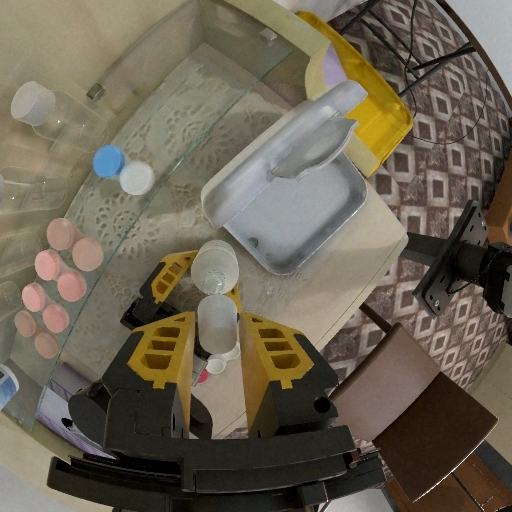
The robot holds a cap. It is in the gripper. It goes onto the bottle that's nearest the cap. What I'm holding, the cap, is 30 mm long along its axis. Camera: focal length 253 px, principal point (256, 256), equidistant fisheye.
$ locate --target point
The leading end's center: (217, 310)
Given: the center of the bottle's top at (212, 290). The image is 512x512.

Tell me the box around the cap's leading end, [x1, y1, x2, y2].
[197, 293, 237, 326]
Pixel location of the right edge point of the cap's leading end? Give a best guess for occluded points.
(237, 311)
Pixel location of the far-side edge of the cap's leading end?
(216, 326)
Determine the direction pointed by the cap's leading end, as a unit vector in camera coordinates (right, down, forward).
[-0.15, -0.35, 0.92]
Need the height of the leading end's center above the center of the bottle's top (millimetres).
26.8 mm
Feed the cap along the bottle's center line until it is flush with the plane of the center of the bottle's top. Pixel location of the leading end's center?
(217, 296)
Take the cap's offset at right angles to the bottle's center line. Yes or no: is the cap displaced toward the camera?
No
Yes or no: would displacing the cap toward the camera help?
Yes
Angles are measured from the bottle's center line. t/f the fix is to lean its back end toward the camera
true
